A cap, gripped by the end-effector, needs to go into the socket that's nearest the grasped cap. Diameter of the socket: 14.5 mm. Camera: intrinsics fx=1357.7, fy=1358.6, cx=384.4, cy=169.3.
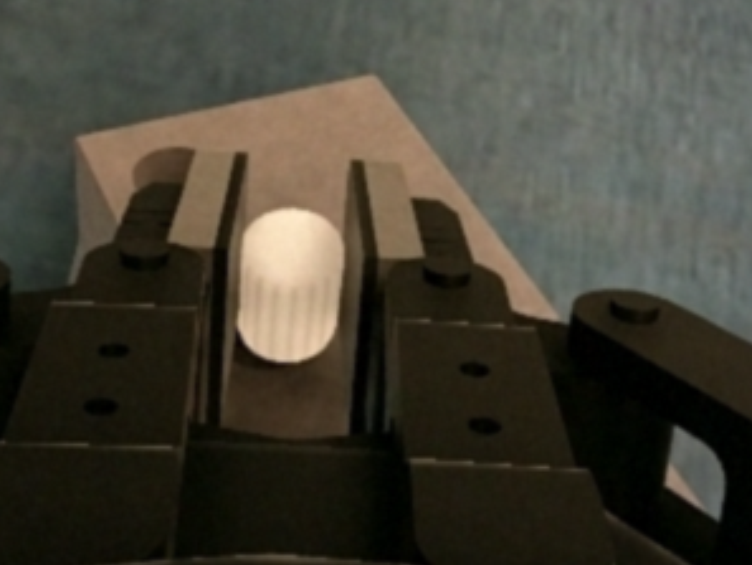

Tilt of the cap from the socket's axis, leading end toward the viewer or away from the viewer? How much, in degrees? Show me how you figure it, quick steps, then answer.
Leading end at (285, 326)
10 mm back along its center line: (289, 282)
If it were straight, that would be at (290, 275)
The difference has a component of 6.4 px toward the viewer
At about 5.34 px/mm, that's 6.4 / 5.34 = 1.2 mm
Its rear end leans asin(1.2 / 10) = 7° that way, so its leading end points away from the viewer
Final answer: 7° away
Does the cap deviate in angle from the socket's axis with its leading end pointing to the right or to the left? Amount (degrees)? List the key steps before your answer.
Leading end at (285, 326)
10 mm back along its center line: (289, 282)
If it were straight, that would be at (290, 275)
The difference has a component of 0.3 px to the left
At about 7.48 px/mm, that's 0.3 / 7.48 = 0.0 mm
Its rear end leans asin(0.0 / 10) = 0° that way
Final answer: 0°
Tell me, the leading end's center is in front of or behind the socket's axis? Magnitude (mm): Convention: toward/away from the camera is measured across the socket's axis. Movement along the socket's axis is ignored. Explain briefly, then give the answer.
Leading end at (285, 326), socket at (262, 330)
Gap along the axis ≈ 5.8 mm
Pushed straight in, it lands at (283, 353)
Its miss has a component of 22.0 px toward the viewer
Scale that way ≈ 5.26 px/mm
Offset = 22.0 / 5.26 = 4.2 mm
Final answer: 4.2 mm in front
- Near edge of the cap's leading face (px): (282, 367)
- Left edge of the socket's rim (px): (211, 326)
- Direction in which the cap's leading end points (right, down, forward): [-0.10, 0.67, 0.73]
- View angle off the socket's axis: 42°
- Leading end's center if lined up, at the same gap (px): (264, 302)
